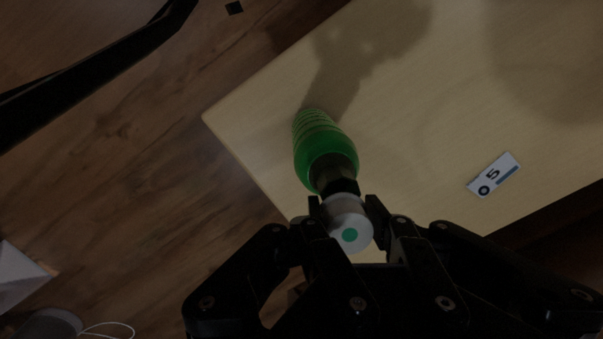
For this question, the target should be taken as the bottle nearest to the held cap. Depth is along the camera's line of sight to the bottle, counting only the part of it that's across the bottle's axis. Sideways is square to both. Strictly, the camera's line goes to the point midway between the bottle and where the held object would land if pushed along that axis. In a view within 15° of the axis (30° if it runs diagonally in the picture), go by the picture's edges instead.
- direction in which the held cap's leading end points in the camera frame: [-0.05, -0.32, 0.95]
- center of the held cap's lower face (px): x=341, y=215
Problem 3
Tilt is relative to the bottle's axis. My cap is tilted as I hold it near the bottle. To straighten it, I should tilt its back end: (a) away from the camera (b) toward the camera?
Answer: a
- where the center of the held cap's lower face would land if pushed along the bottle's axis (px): x=339, y=210
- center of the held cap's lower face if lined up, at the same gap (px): x=342, y=198
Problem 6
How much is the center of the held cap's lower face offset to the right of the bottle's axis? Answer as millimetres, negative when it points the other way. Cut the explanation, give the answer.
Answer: -5
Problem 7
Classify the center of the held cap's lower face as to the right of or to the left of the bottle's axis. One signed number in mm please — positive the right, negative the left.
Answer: -5
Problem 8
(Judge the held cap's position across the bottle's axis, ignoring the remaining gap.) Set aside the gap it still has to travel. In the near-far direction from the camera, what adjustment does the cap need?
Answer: Move it nearer the camera.
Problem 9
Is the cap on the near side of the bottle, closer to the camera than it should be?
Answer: No
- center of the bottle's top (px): x=340, y=194
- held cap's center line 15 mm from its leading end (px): x=346, y=227
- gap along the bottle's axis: 6 mm
